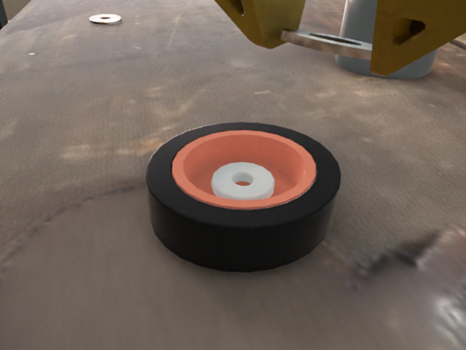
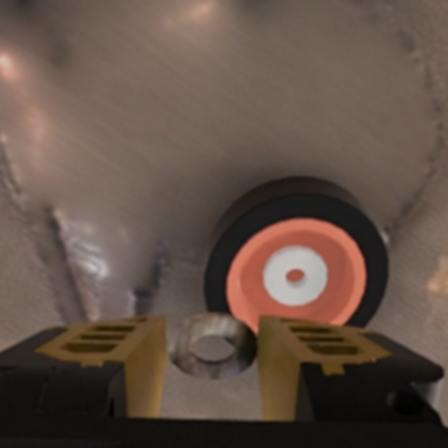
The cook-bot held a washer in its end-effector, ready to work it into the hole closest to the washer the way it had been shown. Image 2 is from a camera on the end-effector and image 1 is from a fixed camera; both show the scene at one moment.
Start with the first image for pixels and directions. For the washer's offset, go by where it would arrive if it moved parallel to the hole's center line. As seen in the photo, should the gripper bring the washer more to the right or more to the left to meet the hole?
It should bring it more to the left.

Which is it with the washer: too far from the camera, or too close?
Too close to the camera, 22.7 mm.

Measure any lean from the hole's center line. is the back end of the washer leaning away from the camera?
yes

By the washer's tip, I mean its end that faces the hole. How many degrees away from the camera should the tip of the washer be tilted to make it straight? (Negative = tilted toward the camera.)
10°

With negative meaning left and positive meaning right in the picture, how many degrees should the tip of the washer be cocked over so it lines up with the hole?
6°

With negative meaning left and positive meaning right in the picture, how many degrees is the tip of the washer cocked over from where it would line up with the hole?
-6°
